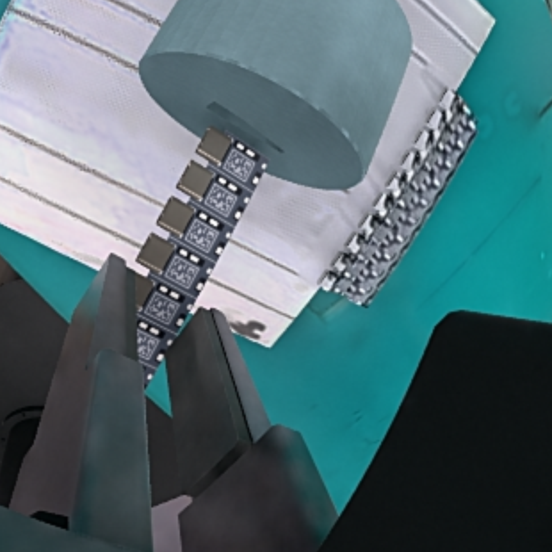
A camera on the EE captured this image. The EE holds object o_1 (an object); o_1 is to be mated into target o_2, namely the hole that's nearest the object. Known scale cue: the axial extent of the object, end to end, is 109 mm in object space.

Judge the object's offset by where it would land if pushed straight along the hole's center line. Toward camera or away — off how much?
7 mm away from the camera.
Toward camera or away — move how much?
7 mm toward the camera.
